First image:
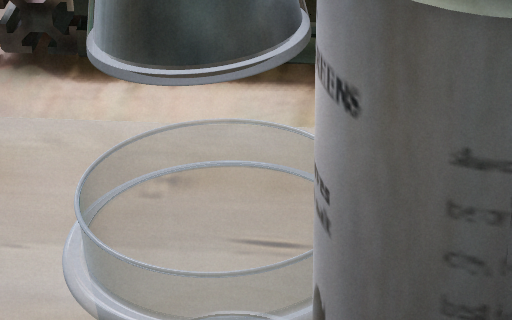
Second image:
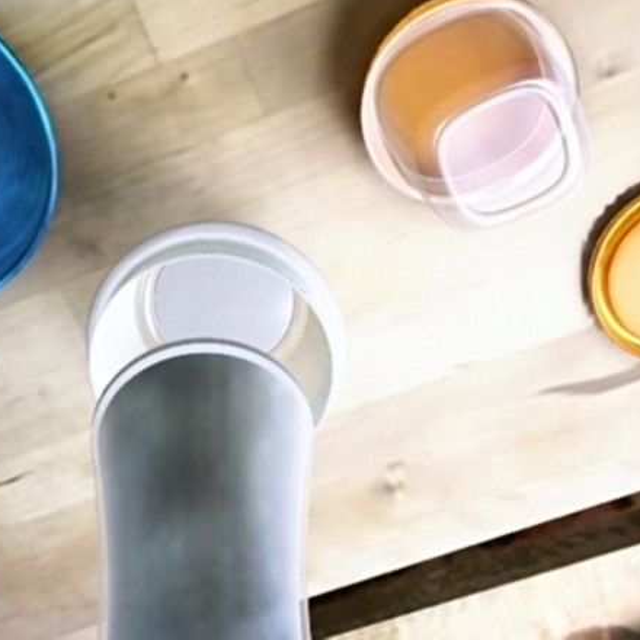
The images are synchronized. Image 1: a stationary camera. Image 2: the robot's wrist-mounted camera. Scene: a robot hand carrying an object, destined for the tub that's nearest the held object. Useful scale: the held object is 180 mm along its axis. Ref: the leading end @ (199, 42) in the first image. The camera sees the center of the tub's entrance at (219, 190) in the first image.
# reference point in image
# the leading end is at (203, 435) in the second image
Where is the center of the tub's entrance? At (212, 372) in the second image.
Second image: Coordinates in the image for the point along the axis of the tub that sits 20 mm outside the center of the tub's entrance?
(207, 399)
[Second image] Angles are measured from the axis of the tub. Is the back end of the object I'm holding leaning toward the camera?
No.
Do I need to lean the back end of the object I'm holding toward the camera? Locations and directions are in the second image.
Yes.
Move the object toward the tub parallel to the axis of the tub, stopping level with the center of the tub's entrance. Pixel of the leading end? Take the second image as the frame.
(216, 360)
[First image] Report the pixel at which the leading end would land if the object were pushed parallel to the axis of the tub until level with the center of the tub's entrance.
(207, 196)
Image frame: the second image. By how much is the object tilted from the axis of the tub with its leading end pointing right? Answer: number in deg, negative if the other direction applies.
-5
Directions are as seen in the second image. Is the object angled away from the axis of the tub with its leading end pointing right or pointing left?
left
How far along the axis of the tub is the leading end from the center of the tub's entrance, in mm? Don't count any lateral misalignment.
50.5 mm
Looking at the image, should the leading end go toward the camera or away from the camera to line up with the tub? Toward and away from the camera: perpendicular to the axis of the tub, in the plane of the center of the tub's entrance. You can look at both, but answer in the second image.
away
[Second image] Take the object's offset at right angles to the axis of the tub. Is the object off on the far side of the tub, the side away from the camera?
No
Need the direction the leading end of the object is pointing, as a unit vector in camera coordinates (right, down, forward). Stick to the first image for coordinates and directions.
[0.08, 0.90, 0.44]
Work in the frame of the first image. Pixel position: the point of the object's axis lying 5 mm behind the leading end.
(197, 25)
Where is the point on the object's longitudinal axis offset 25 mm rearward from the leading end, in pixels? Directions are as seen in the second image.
(204, 490)
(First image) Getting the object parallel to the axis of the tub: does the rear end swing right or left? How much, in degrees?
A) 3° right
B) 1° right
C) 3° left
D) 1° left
A
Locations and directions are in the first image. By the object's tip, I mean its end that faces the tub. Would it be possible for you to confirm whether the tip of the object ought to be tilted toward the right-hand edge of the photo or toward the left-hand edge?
It ought to be tilted toward the left-hand edge.
